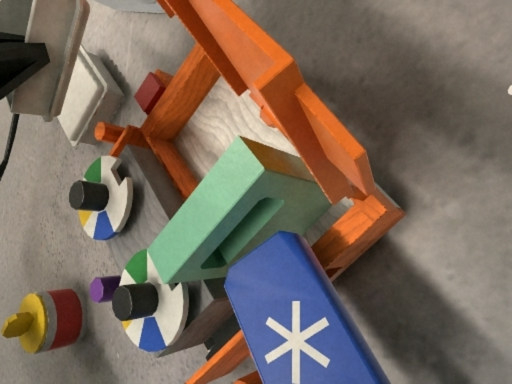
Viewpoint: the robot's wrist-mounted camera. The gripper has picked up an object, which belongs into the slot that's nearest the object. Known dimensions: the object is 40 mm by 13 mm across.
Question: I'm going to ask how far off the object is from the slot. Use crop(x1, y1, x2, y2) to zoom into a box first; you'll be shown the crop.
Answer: crop(110, 114, 380, 384)
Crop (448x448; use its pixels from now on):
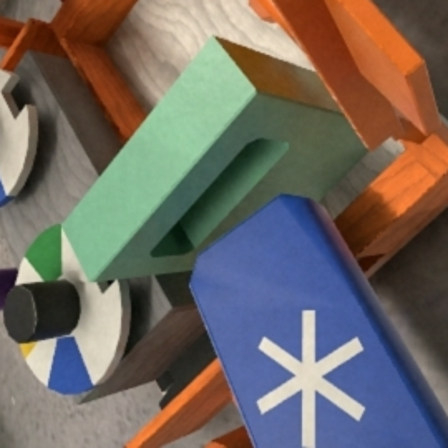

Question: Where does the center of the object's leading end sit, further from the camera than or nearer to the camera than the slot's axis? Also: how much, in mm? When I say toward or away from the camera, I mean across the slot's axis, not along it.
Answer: further, 7.8 mm

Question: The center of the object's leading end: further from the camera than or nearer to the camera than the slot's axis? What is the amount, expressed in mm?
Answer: further, 7.8 mm

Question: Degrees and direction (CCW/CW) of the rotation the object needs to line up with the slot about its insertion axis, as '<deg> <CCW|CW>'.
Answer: 12 CCW

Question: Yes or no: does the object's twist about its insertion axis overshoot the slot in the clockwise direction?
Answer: Yes

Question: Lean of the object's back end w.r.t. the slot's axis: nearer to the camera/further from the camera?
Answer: nearer

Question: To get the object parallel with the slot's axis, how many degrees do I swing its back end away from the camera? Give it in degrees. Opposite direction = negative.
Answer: 6

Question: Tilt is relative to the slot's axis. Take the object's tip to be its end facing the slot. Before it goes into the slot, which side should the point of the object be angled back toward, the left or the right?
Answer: It should be angled back toward the left.

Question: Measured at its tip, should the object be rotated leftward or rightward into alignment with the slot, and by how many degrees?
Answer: Leftward, 7°

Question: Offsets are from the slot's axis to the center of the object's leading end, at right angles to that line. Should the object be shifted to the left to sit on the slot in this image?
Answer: Yes

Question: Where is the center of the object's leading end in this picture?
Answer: [247, 227]

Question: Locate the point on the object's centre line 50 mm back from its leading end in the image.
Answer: [337, 411]

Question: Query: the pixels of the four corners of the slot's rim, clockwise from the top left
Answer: [253, 136], [294, 143], [190, 254], [144, 258]

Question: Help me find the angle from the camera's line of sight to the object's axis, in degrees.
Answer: 64 degrees

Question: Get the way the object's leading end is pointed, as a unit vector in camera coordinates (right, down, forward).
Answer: [-0.39, -0.72, 0.57]

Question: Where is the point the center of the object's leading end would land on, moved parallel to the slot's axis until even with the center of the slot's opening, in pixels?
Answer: [232, 206]

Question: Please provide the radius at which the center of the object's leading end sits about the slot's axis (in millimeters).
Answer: 8.1 mm
